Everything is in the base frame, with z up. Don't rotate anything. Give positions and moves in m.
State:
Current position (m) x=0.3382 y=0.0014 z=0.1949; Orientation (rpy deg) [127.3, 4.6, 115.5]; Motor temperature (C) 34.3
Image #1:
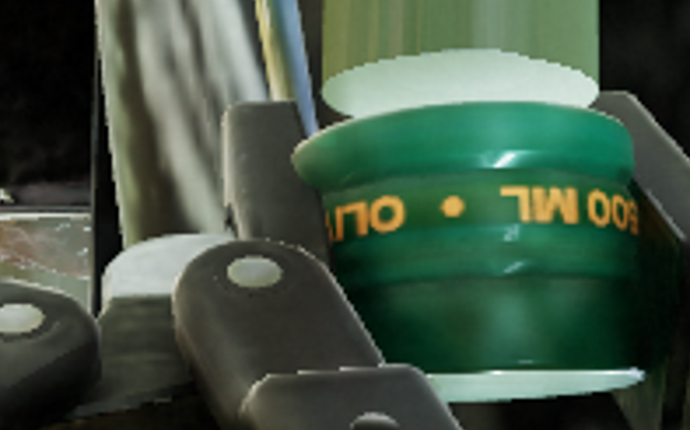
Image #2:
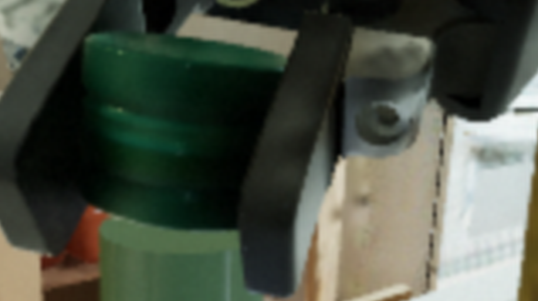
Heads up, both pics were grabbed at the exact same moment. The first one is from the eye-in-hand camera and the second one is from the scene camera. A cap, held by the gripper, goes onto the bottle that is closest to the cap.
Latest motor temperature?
34.3 C
